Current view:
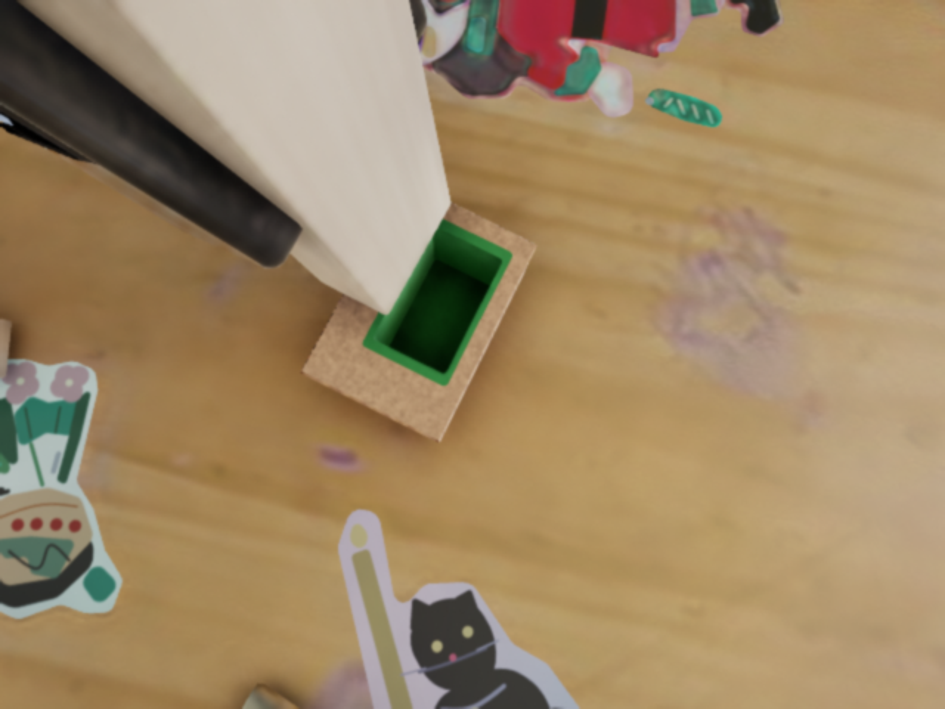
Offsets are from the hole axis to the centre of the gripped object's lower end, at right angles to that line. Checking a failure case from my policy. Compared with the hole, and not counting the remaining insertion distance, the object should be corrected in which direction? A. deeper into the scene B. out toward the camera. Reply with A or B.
B
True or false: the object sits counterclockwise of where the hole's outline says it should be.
False.
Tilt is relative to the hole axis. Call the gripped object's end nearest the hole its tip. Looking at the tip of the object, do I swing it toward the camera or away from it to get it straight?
Away
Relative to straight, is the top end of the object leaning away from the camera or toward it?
It leans 3 degrees away from the camera.
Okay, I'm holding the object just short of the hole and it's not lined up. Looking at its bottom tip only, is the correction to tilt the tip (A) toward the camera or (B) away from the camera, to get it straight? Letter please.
B
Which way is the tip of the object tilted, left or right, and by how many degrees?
Right, 5 degrees
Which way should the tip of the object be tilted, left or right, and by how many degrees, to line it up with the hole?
Left, 5 degrees
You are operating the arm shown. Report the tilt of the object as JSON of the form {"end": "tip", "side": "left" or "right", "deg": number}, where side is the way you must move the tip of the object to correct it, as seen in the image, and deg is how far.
{"end": "tip", "side": "left", "deg": 5}
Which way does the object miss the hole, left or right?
left
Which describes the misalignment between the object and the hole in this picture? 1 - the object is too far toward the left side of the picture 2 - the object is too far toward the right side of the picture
1
